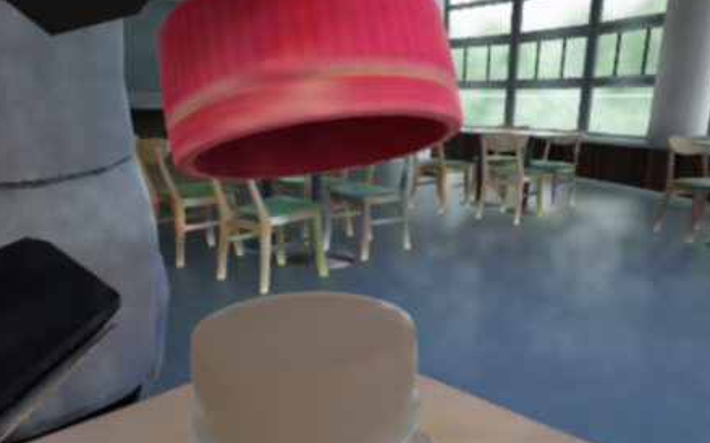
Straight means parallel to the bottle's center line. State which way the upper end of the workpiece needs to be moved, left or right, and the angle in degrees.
Right, 8 degrees
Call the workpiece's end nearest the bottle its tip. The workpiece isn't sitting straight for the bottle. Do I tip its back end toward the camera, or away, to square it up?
Toward
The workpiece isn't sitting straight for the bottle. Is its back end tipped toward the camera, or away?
Away
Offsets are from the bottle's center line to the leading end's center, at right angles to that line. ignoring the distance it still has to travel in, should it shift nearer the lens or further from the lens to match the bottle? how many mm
further from the lens, 5.2 mm
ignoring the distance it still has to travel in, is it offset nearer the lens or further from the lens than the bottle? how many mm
nearer the lens, 5.2 mm
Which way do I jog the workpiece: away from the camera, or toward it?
away
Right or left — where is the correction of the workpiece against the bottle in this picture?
Left
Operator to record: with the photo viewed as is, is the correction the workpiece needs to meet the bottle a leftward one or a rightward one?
Leftward
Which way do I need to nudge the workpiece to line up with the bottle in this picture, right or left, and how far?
Left, 3.8 mm
